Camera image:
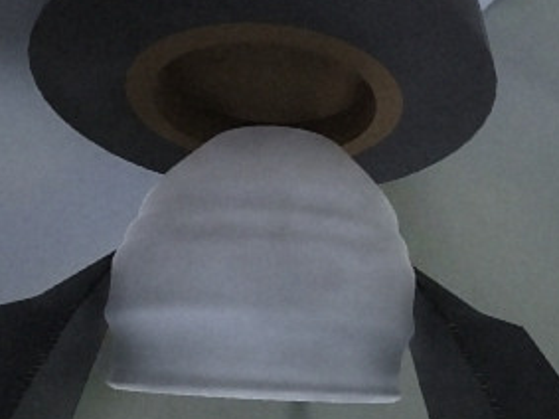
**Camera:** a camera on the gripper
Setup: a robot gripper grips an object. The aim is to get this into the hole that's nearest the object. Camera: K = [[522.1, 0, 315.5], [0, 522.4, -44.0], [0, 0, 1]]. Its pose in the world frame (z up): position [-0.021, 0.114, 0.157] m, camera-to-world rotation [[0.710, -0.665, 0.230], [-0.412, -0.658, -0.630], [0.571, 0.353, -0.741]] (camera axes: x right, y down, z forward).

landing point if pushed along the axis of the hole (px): (279, 110)

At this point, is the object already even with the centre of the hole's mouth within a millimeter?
no

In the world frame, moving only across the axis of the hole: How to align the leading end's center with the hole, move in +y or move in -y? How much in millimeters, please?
+y, 2.6 mm

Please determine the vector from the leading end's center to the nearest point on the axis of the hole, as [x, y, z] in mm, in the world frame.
[-2.2, 2.6, -1.9]
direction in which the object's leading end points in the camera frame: [0.04, -0.78, 0.63]
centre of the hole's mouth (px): (264, 107)

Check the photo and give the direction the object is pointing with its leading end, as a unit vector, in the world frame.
[0.69, 0.10, -0.72]
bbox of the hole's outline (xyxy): [152, 41, 376, 156]
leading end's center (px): (276, 148)
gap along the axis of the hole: 10.0 mm
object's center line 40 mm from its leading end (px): (258, 360)
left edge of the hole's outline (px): (152, 98)

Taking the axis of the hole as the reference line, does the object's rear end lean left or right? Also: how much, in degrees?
0°

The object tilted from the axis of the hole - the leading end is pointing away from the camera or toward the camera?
toward

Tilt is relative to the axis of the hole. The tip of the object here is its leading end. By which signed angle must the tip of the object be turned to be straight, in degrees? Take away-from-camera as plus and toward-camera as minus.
+6°
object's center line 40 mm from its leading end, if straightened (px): (257, 357)
